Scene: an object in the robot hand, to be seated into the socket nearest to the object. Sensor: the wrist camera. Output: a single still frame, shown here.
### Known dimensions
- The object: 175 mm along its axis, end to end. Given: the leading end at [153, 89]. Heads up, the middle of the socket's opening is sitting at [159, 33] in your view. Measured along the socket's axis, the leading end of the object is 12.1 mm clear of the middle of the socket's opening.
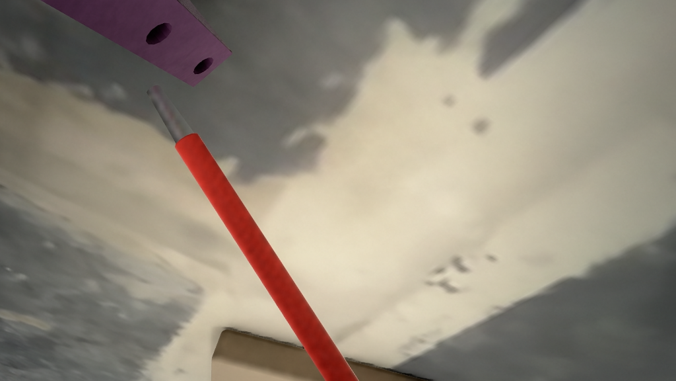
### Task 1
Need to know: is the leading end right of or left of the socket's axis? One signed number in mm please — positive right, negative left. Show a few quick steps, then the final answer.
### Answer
Leading end at [153, 89], socket at [159, 33]
Gap along the axis ≈ 12.1 mm
Pushed straight in, it lands at [120, 48]
Its miss has a component of 39.4 px left
Scale that way ≈ 4.32 px/mm
Offset = 39.4 / 4.32 = 9.1 mm
So: -9.1
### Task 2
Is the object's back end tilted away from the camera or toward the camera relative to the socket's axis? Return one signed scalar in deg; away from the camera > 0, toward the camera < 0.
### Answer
-1
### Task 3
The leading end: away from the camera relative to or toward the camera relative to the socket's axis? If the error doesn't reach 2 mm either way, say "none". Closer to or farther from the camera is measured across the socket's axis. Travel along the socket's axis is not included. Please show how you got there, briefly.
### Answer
Leading end at [153, 89], socket at [159, 33]
Gap along the axis ≈ 12.1 mm
Pushed straight in, it lands at [120, 48]
Its miss has a component of 10.6 px toward the camera
Scale that way ≈ 2.23 px/mm
Offset = 10.6 / 2.23 = 4.8 mm
So: Toward
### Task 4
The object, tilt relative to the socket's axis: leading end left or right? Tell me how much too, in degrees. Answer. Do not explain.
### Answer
6 deg right
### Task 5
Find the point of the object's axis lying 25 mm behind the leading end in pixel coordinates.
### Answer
[212, 180]
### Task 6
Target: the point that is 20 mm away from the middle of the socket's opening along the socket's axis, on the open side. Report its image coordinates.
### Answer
[211, 97]
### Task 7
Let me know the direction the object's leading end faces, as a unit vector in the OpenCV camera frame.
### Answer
[-0.56, -0.83, 0.09]
